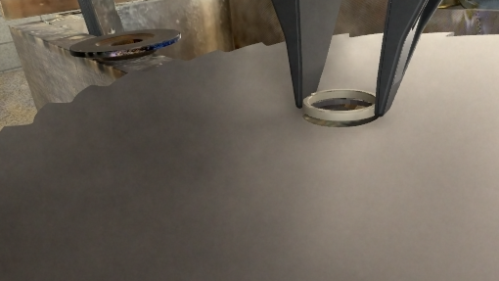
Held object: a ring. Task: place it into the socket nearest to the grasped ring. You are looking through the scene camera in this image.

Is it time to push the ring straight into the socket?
Yes. It's lined up and straight, so guide it straight in.
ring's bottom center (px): (341,107)
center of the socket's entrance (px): (340,112)
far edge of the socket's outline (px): (340,99)
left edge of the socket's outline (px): (301,113)
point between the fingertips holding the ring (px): (340,108)
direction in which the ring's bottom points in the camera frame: [0.09, 0.90, 0.42]
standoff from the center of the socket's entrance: 1.8 mm
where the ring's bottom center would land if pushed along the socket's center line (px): (341,112)
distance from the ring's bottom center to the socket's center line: 0.3 mm
